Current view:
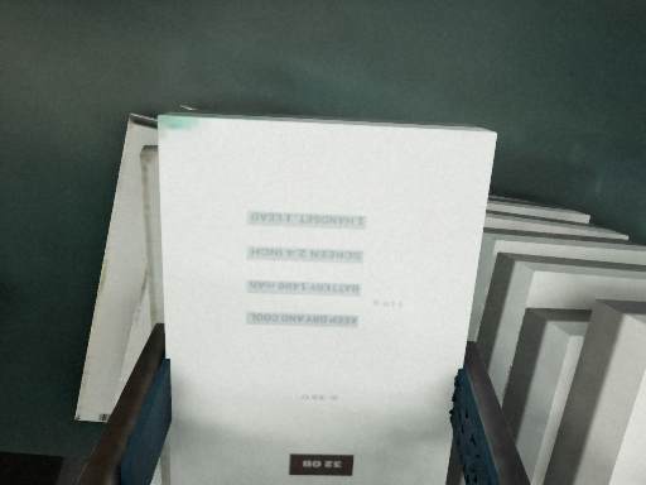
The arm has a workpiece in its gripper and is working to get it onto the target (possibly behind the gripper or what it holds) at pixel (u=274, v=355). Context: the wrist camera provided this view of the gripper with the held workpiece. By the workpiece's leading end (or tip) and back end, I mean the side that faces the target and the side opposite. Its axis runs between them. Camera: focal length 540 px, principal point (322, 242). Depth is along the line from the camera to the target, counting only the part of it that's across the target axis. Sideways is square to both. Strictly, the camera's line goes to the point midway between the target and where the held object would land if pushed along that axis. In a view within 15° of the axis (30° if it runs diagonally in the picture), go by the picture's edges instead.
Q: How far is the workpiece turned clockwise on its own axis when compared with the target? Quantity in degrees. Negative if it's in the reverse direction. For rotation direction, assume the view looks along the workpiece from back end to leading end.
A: 1

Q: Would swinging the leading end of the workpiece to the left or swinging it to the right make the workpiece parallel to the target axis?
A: left

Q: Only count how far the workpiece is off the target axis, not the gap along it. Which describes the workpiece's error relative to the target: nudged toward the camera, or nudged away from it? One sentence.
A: It's nudged toward the camera.

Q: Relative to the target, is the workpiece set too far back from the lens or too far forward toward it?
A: Too far forward toward the lens, 8.5 mm.

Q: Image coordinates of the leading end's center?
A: (313, 346)

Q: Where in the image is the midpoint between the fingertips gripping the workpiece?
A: (315, 355)

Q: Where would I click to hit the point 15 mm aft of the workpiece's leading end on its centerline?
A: (314, 369)

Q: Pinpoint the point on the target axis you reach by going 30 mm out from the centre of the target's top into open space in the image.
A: (290, 398)

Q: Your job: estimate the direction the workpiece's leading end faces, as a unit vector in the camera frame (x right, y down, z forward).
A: [-0.04, -0.30, 0.95]

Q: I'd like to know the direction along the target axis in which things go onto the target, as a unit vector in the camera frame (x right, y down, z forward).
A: [-0.25, -0.27, 0.93]

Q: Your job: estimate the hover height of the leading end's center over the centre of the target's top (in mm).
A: 20.4

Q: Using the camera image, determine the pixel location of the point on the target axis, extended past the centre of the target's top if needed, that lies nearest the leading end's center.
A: (284, 383)

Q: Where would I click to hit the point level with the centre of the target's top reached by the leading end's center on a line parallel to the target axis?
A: (300, 321)

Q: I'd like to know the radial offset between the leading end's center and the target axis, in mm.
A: 16.4
